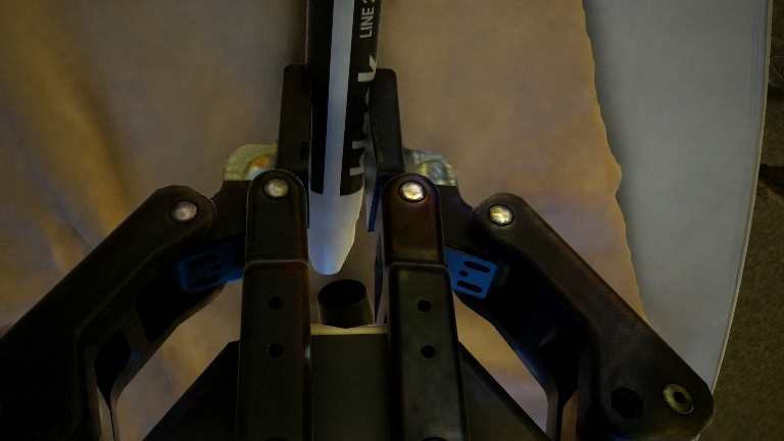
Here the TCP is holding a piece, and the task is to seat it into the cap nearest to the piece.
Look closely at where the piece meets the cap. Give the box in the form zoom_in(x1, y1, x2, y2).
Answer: zoom_in(180, 120, 450, 390)
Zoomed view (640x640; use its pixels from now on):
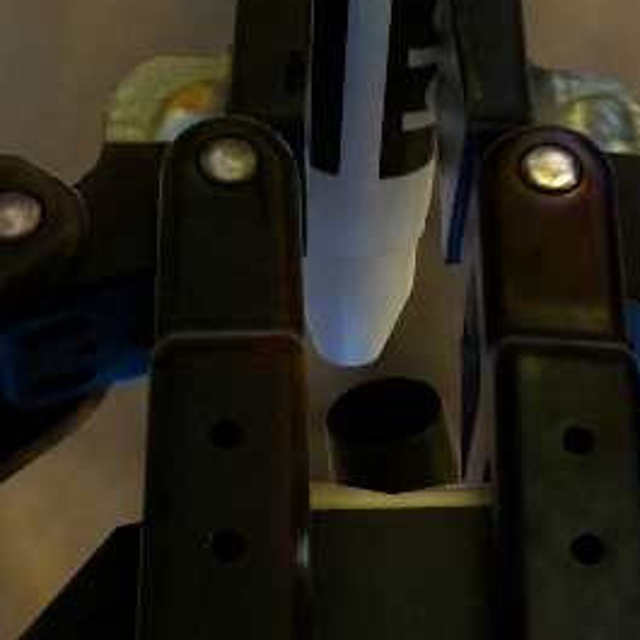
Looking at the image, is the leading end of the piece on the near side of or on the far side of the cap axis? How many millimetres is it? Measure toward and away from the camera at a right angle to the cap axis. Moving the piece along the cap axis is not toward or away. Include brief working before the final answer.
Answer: Leading end at [348, 346], cap at [384, 411]
Gap along the axis ≈ 14.7 mm
Pushed straight in, it lands at [368, 440]
Its miss has a component of 25.4 px to the near side
Scale that way ≈ 4.6 px/mm
Offset = 25.4 / 4.6 = 5.5 mm
Answer: Near side, 5.5 mm
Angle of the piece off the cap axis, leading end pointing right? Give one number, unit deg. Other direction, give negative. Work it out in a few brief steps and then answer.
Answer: Leading end at [348, 346]
30 mm back along its center line: [363, 131]
If it were straight, that would be at [304, 130]
The difference has a component of 57.7 px right
At about 8.82 px/mm, that's 57.7 / 8.82 = 6.5 mm
Its tail end leans asin(6.5 / 30) = 13° that way, so its leading end points left
Answer: -13
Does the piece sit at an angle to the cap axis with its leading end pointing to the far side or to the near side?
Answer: Far side
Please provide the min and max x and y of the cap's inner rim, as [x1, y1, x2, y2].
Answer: [329, 378, 439, 446]
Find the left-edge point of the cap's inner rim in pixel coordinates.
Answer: [328, 423]
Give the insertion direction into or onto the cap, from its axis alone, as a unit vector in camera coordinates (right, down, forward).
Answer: [0.12, 0.85, 0.51]
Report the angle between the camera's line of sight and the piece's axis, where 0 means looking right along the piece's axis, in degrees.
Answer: 54°
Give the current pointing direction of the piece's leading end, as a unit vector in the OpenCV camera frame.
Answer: [-0.11, 0.85, 0.52]
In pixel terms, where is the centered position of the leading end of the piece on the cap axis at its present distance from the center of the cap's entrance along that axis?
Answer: [365, 318]
